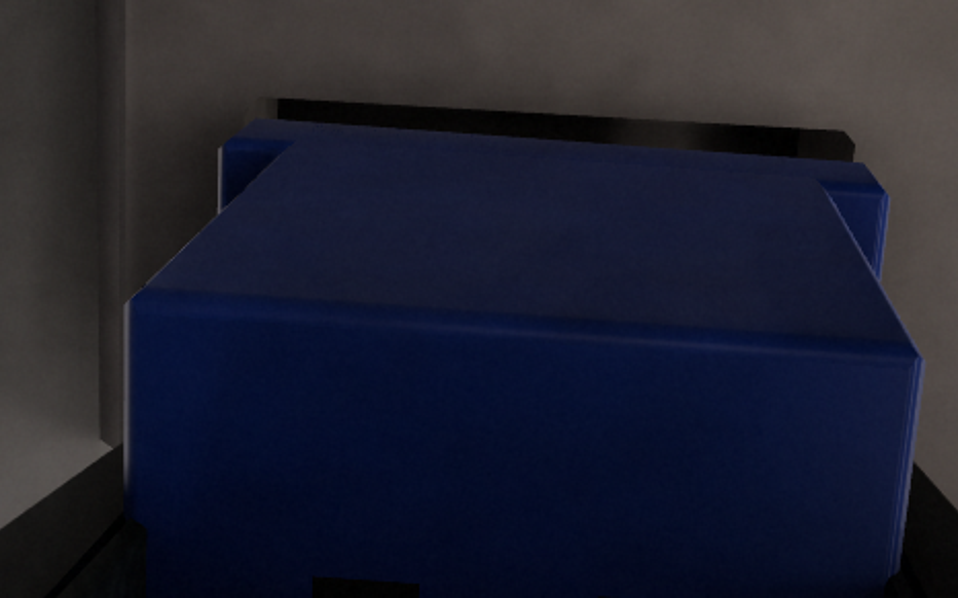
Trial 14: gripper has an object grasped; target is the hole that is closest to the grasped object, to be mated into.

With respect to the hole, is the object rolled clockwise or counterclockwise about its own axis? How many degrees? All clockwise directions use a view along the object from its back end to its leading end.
Counterclockwise, 0.4°
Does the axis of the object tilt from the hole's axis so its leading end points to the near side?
No
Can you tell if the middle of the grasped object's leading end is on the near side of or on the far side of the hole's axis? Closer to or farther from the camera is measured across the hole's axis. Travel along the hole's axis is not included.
Near side
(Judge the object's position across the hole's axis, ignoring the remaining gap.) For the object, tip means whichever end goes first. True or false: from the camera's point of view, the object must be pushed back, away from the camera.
True
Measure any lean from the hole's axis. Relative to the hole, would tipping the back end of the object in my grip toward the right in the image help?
Yes
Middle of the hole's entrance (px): (539, 357)
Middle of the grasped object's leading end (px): (543, 388)
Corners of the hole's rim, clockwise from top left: (244, 96), (857, 131), (798, 586), (235, 574)
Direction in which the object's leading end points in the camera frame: [0.00, -0.20, 0.98]
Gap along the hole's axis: 8.5 mm
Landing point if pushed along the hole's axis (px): (539, 348)
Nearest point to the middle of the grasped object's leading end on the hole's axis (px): (543, 397)
